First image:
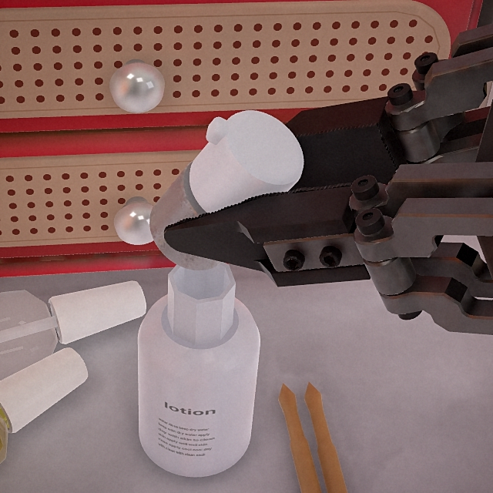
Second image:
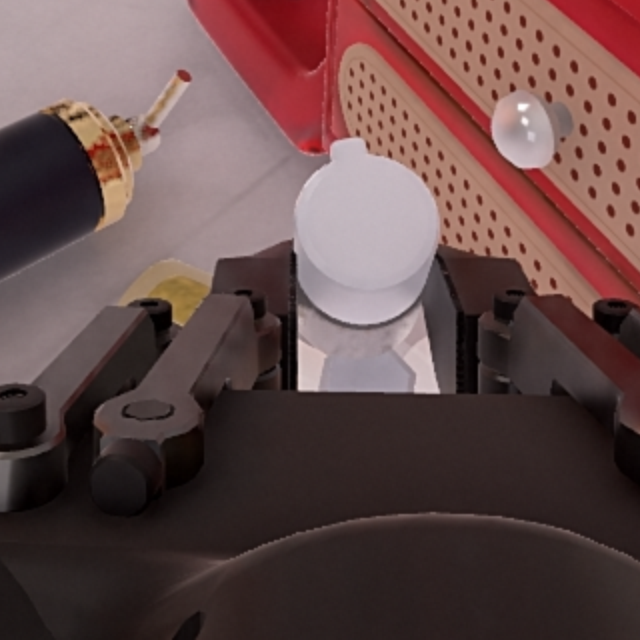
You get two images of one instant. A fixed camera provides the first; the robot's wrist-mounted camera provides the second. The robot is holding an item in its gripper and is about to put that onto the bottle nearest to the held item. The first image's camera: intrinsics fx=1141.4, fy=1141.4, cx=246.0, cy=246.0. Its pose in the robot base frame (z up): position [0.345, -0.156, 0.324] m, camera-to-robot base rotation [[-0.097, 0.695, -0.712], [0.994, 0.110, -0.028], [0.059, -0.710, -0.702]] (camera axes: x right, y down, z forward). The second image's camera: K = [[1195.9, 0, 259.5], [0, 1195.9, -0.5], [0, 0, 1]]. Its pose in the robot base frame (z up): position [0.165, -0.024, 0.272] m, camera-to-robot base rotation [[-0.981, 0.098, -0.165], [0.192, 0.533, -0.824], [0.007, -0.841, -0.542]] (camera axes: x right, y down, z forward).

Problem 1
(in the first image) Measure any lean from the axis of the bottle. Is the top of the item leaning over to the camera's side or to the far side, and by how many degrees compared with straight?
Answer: To the camera's side, 10.9 degrees.

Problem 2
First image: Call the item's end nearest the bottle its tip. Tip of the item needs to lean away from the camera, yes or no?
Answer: No

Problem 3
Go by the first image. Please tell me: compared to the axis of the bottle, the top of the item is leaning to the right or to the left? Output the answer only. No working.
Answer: right

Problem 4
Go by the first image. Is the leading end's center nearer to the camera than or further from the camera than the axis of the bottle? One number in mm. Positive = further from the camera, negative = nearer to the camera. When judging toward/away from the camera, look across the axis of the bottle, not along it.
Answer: -2

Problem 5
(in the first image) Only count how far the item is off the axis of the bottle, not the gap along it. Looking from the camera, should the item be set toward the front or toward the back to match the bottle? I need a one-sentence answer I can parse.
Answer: It should be set toward the back.
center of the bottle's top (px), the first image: (201, 278)
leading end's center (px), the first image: (187, 233)
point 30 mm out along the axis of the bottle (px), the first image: (205, 204)
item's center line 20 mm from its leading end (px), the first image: (220, 196)
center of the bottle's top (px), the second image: (367, 380)
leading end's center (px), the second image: (355, 295)
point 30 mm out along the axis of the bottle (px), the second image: (376, 274)
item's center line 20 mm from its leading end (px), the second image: (360, 264)
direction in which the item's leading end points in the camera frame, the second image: [0.03, 0.49, 0.87]
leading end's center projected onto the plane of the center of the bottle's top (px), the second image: (350, 365)
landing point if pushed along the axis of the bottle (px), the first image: (186, 282)
